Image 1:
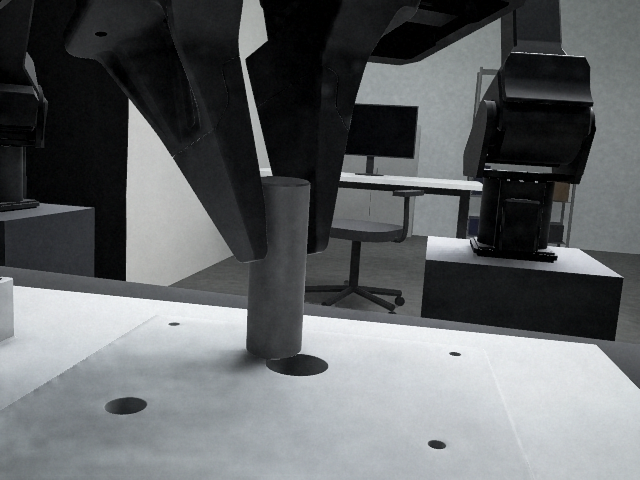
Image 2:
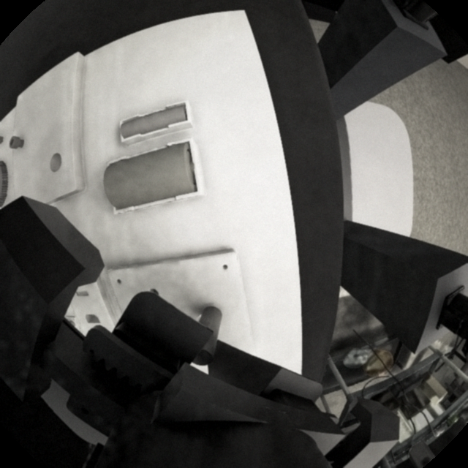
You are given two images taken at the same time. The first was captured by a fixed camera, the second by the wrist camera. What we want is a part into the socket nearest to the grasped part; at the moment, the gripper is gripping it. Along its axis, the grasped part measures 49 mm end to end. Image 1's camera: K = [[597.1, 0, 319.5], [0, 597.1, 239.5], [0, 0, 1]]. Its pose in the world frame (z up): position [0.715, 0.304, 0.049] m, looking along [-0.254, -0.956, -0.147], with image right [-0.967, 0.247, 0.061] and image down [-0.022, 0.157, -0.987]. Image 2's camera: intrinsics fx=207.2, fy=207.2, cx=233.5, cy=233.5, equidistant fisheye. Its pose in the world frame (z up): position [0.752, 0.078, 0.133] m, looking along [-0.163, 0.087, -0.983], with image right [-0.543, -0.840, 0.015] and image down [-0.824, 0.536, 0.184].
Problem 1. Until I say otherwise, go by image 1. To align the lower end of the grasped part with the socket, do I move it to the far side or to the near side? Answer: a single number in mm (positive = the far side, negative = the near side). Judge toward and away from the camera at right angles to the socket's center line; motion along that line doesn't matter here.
-8
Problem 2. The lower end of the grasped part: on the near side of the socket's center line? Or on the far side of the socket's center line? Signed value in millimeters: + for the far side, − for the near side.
8
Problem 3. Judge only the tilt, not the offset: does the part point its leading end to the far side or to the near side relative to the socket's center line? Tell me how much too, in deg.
5 deg to the far side
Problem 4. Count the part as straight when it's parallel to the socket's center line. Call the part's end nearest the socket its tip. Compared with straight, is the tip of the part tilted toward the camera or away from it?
The tip is tilted 5° away from the camera.
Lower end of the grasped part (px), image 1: (273, 348)
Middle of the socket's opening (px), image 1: (297, 363)
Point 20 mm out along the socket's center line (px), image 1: (301, 293)
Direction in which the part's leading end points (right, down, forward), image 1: [-0.06, 0.97, 0.23]
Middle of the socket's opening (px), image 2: (206, 322)
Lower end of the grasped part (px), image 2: (212, 314)
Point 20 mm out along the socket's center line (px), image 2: (204, 337)
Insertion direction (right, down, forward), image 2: [-0.02, -0.18, 0.98]
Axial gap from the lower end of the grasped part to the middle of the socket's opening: 1 mm
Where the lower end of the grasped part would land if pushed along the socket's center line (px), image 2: (212, 313)
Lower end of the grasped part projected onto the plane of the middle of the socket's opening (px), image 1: (273, 353)
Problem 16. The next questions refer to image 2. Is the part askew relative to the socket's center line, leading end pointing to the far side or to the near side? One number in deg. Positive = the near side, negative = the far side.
2
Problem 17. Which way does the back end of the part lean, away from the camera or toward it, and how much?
Away from the camera, 2 degrees.
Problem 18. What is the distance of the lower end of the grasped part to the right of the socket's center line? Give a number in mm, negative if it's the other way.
3
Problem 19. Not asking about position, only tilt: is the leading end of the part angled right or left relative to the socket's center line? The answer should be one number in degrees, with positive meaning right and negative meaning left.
5
